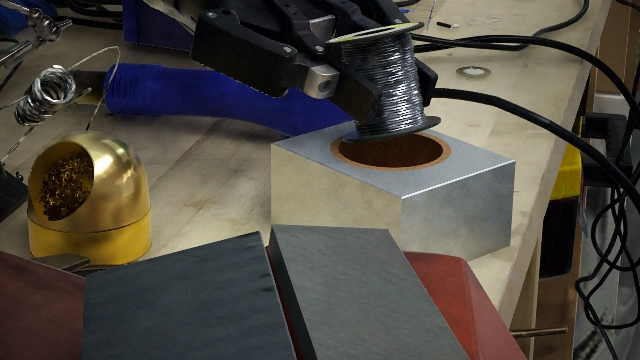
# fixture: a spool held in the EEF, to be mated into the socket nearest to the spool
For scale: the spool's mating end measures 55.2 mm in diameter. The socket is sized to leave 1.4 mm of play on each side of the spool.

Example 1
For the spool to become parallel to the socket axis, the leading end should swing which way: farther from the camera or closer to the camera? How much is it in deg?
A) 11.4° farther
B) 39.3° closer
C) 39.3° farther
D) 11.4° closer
A

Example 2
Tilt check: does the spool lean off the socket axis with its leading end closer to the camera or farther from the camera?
closer

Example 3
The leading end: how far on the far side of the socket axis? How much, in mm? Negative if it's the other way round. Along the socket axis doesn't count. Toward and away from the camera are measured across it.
-1

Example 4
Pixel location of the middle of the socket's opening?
(390, 148)

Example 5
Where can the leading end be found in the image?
(392, 131)

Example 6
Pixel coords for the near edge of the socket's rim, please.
(390, 167)

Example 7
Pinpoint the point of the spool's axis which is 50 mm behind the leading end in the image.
(374, 41)

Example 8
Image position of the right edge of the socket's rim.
(443, 150)

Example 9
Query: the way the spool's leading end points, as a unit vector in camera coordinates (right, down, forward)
[0.20, 0.97, 0.16]

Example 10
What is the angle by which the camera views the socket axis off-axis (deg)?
69.7°

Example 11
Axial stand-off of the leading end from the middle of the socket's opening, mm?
11 mm

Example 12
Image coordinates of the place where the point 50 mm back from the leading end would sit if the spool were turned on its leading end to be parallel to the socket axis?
(394, 43)

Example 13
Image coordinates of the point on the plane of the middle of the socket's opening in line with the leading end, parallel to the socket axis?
(391, 149)

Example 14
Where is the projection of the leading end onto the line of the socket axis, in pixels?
(391, 130)

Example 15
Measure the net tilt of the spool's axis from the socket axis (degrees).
16.9°
